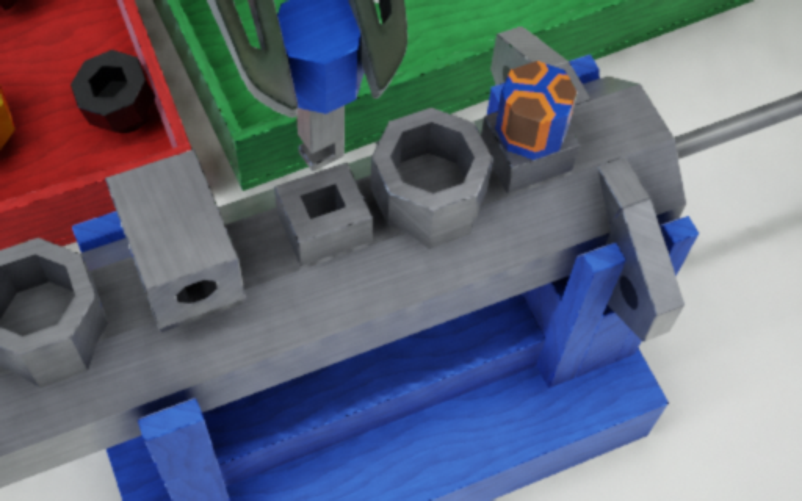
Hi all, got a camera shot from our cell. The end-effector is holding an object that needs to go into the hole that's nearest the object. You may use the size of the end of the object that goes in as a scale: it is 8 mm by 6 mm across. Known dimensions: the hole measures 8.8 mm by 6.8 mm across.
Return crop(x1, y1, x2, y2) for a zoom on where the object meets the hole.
crop(220, 40, 460, 280)
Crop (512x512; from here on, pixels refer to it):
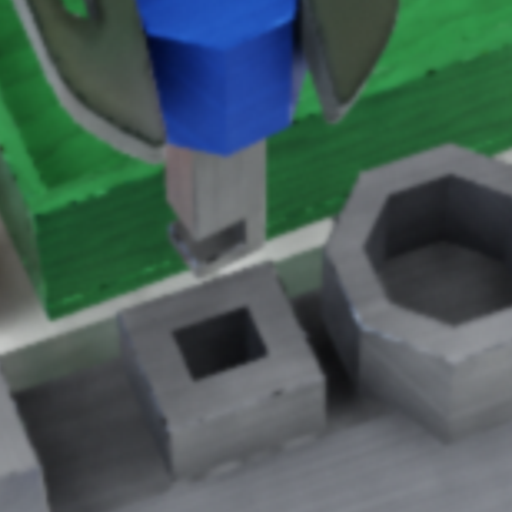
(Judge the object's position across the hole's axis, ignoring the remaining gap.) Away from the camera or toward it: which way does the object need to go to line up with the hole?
away
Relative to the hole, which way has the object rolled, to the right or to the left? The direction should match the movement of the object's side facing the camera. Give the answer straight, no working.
right
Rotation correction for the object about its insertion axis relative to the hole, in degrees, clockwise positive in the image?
+9
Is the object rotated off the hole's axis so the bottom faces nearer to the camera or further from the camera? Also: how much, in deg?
nearer, 1 deg
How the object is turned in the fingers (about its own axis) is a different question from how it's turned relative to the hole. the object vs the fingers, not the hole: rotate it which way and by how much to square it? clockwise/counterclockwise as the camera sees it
clockwise, 15°
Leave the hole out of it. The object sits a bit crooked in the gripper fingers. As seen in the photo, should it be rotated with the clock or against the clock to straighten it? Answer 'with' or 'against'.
with
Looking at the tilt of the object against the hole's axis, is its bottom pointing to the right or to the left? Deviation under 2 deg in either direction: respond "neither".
neither
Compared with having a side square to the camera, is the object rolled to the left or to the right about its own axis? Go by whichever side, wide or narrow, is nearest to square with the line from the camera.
right
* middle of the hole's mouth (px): x=220, y=343
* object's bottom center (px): x=217, y=243
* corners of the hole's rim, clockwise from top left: x=170, y=331, x=246, y=304, x=270, y=355, x=193, y=382
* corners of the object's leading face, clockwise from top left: x=167, y=238, x=236, y=204, x=266, y=247, x=197, y=282
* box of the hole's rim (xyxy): [170, 304, 270, 382]
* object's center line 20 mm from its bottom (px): x=214, y=122
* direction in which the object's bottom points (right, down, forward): [-0.05, 0.48, 0.87]
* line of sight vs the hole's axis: 30 deg
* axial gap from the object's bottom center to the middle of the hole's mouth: 20.8 mm
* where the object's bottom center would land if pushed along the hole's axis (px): x=221, y=349
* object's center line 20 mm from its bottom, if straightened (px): x=212, y=125
